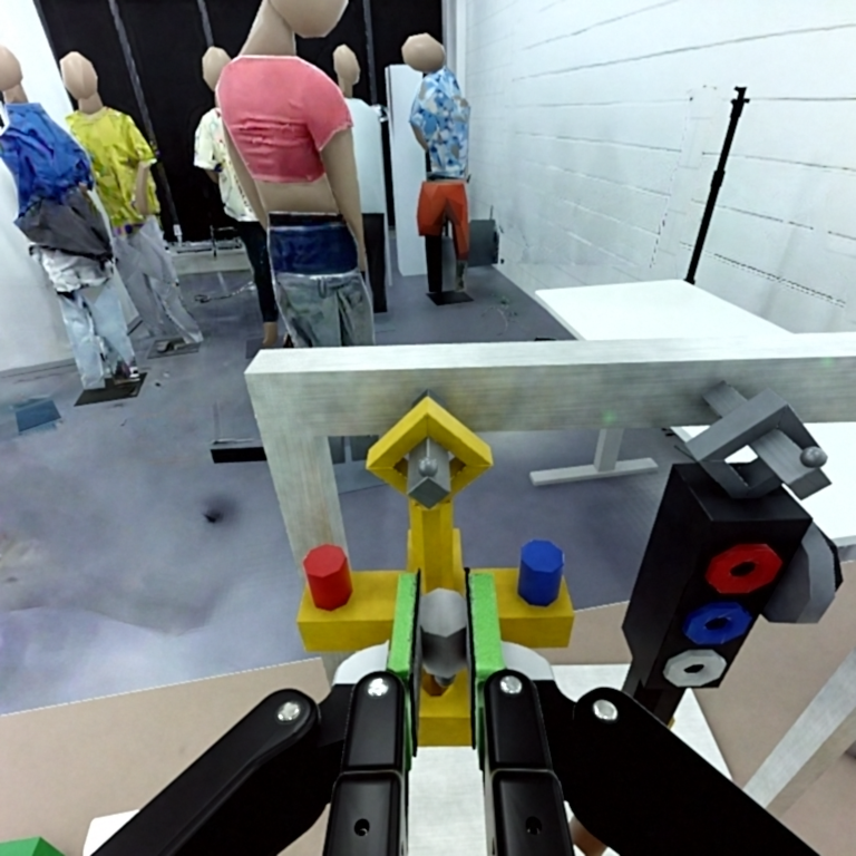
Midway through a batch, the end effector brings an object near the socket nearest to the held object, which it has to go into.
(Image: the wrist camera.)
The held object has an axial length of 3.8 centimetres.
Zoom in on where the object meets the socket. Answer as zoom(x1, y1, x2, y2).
zoom(400, 610, 520, 730)
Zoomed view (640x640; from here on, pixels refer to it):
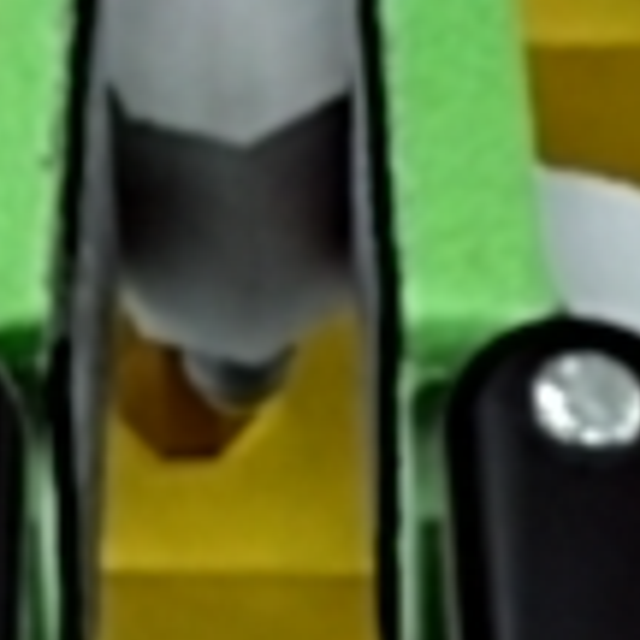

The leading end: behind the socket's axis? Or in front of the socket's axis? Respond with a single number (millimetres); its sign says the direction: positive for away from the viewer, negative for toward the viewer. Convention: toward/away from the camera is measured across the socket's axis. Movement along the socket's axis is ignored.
-3

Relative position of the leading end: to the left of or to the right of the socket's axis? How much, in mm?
right, 3 mm

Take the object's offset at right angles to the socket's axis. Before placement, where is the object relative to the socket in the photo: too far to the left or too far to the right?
It's too far to the right.

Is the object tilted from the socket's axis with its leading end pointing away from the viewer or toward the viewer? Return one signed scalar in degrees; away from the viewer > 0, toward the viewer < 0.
-1
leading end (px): (240,389)
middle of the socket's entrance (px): (188,377)
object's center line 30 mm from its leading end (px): (228,94)
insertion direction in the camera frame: [0.03, 0.84, 0.55]
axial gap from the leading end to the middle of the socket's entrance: 3 mm
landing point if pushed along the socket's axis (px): (241,417)
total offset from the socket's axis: 4 mm
